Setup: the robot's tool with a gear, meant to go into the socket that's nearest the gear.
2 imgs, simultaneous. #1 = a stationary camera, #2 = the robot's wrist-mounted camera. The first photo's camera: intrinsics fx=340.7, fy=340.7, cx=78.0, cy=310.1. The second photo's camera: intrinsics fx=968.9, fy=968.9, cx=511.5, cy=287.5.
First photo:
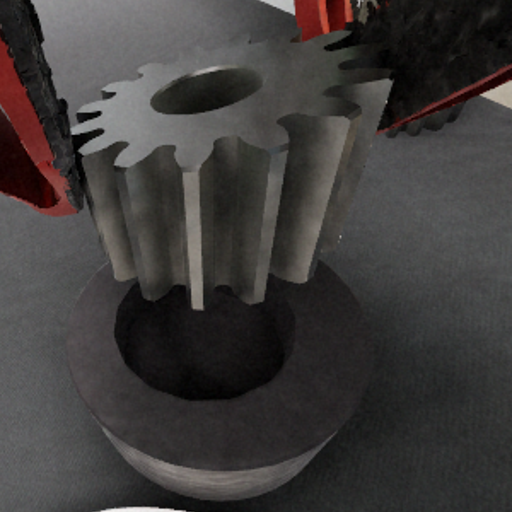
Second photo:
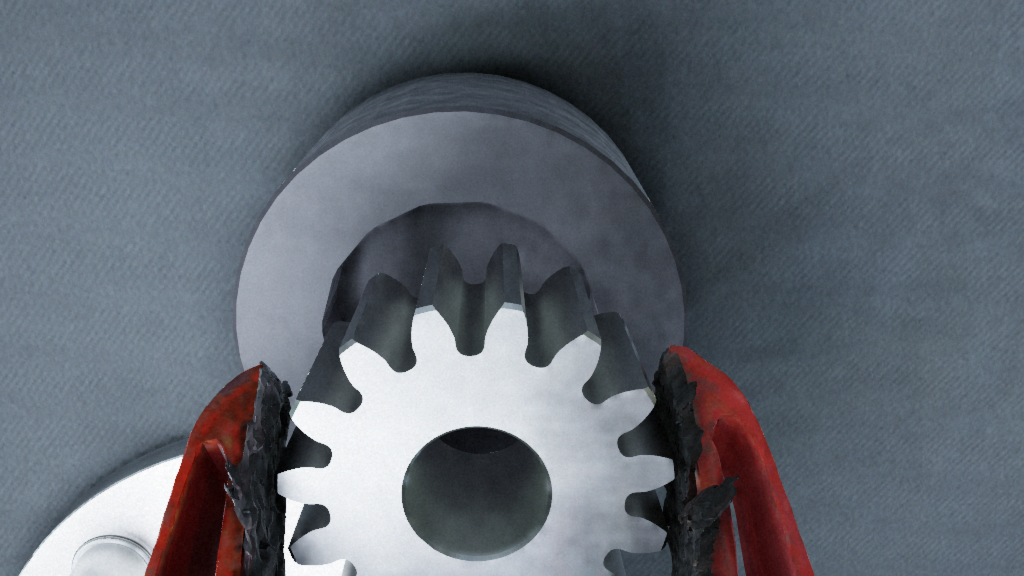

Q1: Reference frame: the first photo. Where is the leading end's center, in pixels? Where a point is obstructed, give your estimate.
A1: x=207, y=228

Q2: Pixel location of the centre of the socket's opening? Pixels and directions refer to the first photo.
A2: x=197, y=319

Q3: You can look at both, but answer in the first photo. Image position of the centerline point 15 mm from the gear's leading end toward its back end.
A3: x=206, y=155

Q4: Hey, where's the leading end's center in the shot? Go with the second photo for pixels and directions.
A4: x=479, y=399

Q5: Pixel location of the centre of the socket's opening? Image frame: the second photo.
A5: x=461, y=335

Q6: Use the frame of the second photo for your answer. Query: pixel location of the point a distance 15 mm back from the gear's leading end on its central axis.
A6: x=478, y=451

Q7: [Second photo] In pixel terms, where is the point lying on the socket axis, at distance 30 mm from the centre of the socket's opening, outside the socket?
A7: x=453, y=426

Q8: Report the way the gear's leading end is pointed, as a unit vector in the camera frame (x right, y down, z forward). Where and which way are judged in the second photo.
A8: [-0.02, -0.29, 0.96]

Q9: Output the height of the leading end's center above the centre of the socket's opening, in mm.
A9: 27

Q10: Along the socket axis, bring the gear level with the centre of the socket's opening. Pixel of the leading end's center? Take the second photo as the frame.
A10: x=482, y=320

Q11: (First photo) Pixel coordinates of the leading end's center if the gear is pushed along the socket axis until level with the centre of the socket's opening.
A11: x=207, y=309

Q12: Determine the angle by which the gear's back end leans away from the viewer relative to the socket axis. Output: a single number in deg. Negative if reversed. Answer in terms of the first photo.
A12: +3

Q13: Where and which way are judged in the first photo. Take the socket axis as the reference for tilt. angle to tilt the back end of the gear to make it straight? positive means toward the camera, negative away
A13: +3°

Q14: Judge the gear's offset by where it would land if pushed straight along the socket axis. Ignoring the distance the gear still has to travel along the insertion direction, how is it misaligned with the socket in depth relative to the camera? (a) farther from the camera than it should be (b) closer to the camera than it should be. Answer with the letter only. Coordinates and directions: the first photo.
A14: a

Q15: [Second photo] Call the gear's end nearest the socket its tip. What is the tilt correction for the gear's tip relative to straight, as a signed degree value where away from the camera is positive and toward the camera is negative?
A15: -3°

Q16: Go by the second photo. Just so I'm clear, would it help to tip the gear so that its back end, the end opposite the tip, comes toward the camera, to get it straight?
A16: No
